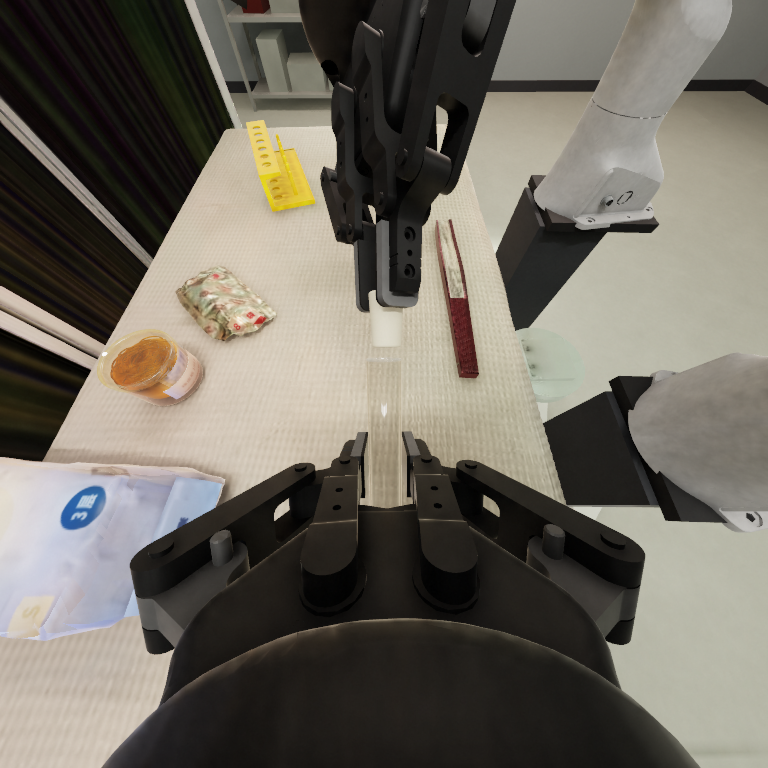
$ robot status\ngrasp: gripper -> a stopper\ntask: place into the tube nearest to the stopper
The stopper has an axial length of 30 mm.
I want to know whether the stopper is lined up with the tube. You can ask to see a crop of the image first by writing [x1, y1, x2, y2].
[340, 290, 440, 390]
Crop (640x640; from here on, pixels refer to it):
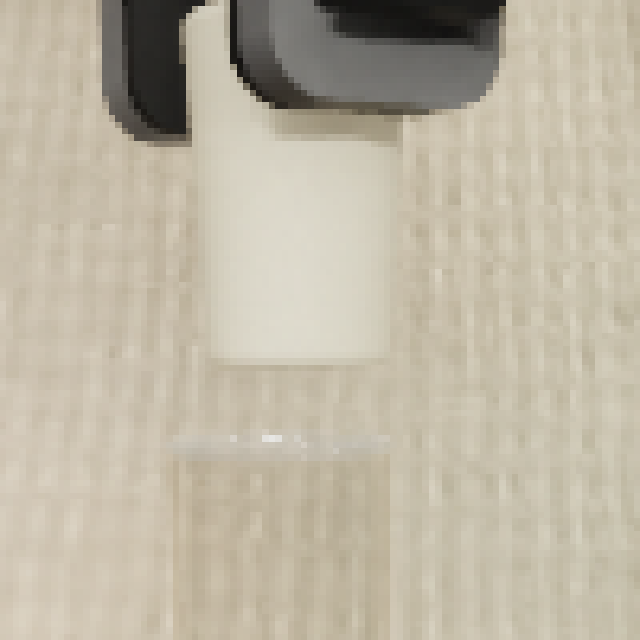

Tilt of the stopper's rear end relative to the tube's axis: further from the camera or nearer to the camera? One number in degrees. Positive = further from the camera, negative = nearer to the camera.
1
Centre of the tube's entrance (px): (279, 438)
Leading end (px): (299, 367)
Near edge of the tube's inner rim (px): (279, 445)
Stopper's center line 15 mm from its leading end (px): (296, 193)
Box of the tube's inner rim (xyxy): [179, 432, 377, 445]
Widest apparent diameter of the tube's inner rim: 198 px
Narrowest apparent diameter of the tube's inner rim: 13 px
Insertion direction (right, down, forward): [0.01, 0.99, 0.17]
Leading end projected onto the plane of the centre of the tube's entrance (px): (300, 437)
